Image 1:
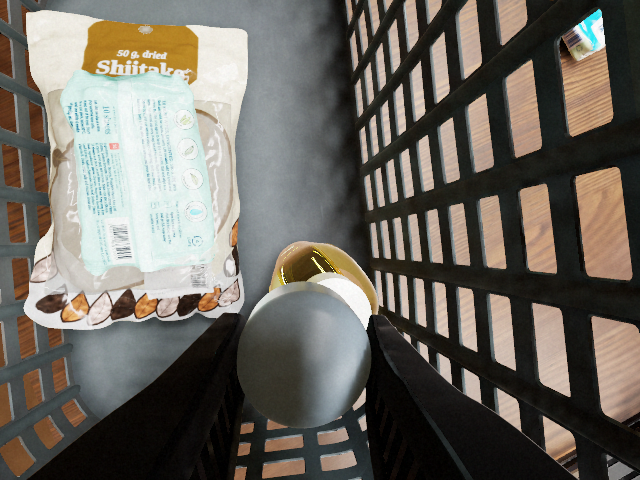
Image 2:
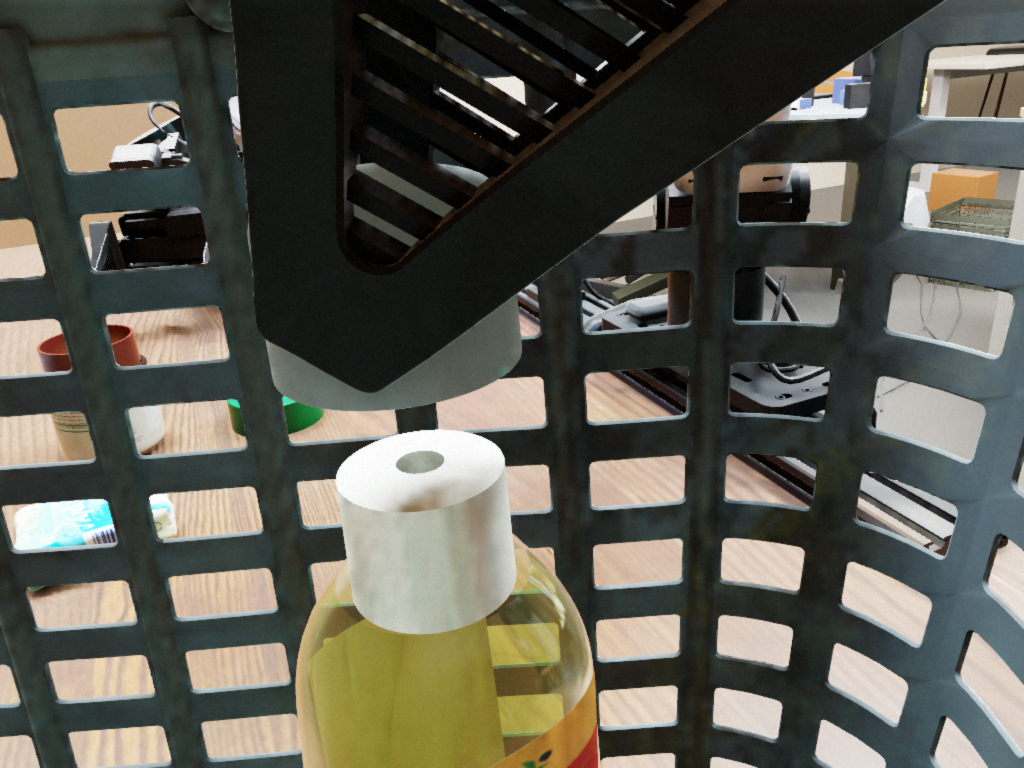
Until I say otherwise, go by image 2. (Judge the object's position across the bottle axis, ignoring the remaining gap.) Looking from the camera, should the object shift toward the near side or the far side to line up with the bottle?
Far side
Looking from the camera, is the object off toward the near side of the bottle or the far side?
Near side
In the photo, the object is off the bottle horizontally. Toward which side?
The left side
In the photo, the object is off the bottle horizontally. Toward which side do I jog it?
The right side
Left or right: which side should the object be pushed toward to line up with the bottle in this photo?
right
